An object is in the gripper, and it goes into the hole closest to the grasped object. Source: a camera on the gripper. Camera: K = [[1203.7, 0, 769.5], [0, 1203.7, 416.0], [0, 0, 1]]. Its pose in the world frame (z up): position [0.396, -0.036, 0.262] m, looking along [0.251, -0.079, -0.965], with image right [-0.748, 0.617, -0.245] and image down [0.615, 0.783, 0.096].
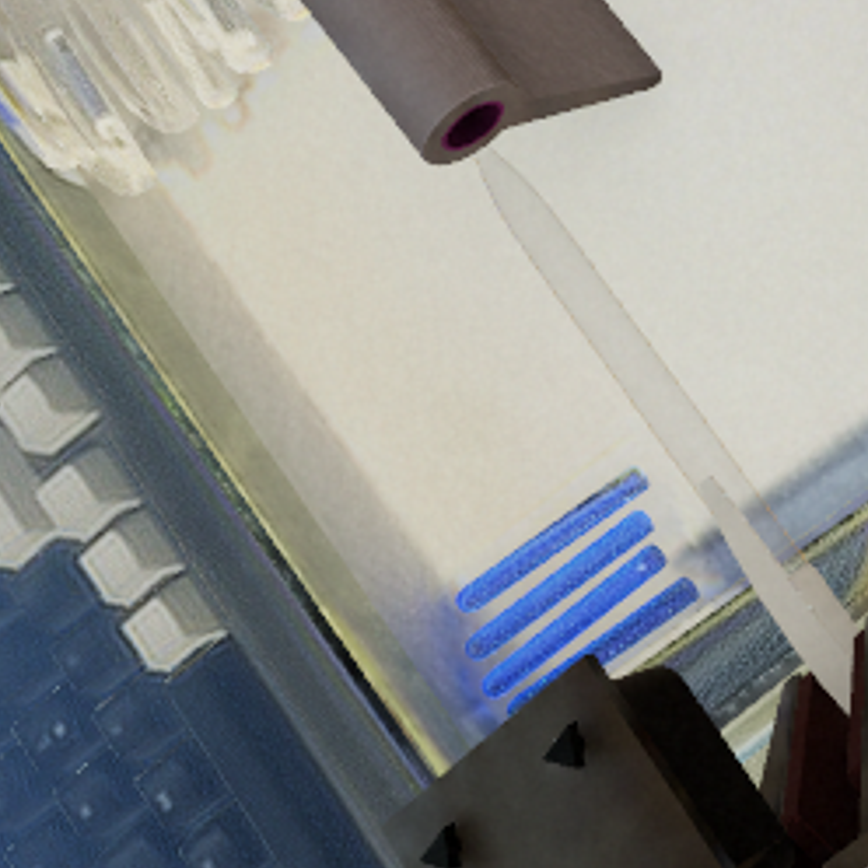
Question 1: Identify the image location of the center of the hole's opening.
(473, 126)
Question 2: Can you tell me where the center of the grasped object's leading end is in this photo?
(481, 151)
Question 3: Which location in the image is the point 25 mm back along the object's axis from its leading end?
(551, 248)
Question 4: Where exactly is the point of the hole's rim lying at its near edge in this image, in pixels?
(464, 115)
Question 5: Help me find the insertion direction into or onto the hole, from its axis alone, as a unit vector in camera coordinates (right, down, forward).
[-0.62, -0.78, 0.08]
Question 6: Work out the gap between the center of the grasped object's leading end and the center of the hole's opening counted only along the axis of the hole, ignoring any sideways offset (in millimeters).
2.5
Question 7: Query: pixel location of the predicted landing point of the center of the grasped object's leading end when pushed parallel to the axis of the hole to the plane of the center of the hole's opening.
(473, 141)
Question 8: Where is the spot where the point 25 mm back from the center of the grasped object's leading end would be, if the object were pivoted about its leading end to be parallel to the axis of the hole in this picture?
(561, 253)
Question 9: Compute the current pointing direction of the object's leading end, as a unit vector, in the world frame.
[0.02, -0.98, -0.18]
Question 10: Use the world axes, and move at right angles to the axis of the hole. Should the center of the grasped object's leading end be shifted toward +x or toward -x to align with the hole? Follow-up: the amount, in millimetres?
3.2 mm -x
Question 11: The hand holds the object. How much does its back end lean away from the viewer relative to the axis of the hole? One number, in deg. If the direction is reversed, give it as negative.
-10
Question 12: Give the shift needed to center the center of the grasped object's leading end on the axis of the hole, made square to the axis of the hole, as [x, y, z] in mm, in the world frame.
[-3.2, 0.0, 4.7]
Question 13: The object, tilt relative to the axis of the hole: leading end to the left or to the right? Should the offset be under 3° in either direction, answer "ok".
ok
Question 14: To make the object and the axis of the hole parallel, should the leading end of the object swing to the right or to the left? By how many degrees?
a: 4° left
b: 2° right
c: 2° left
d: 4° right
c
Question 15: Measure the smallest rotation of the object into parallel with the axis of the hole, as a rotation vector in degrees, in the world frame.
[-11, 0, -1]
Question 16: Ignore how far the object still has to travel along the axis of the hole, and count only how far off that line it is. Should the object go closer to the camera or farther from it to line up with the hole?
Closer
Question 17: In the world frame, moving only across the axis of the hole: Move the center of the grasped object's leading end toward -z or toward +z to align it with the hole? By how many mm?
4.7 mm +z
